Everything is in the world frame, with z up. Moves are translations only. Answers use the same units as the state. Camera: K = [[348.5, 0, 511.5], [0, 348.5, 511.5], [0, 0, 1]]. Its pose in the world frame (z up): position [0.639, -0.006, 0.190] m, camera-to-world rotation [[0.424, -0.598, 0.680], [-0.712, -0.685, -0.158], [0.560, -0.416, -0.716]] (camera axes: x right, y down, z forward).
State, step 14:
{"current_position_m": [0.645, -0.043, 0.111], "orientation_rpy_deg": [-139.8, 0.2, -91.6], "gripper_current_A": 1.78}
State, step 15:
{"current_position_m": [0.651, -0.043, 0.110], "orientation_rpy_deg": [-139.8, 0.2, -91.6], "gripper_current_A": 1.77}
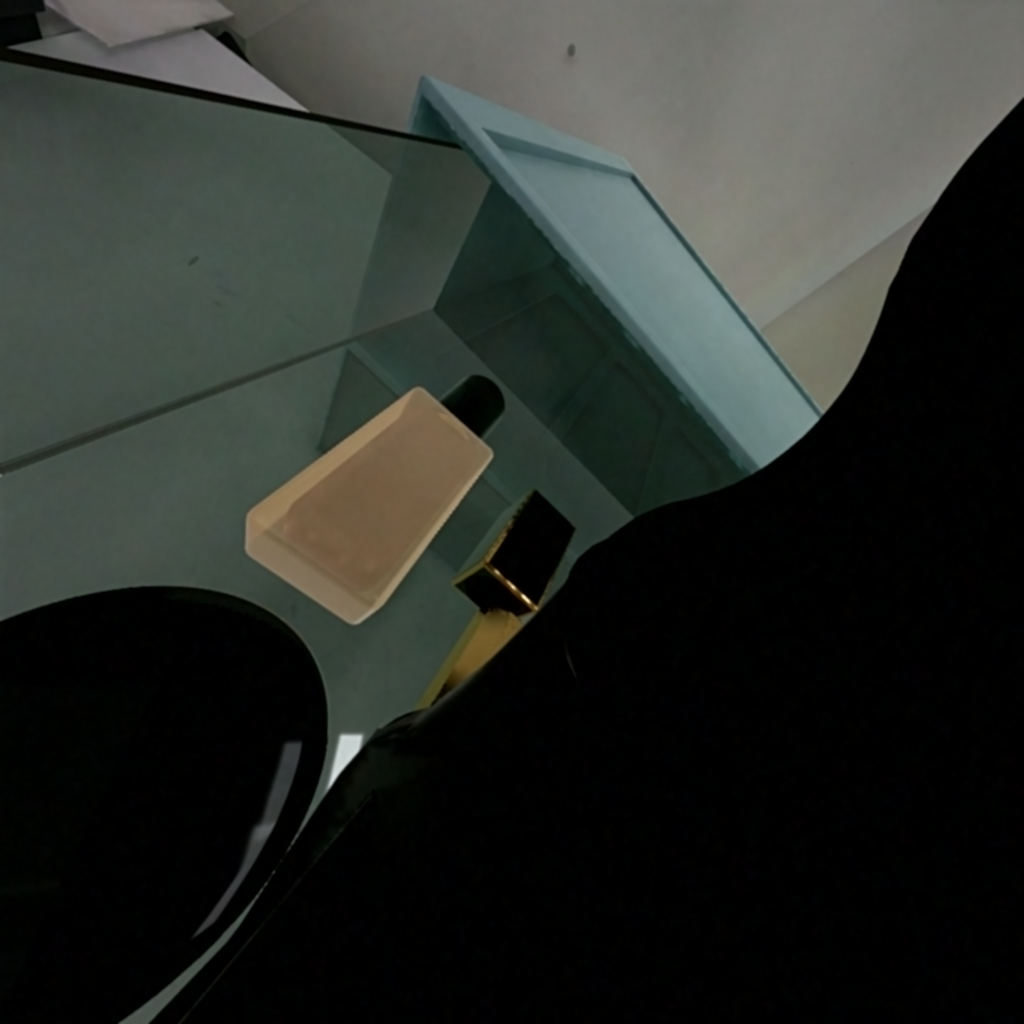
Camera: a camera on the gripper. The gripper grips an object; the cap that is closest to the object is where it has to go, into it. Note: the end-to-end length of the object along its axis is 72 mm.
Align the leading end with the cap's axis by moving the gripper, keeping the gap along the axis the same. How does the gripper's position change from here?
[0.000, 0.008, 0.000]
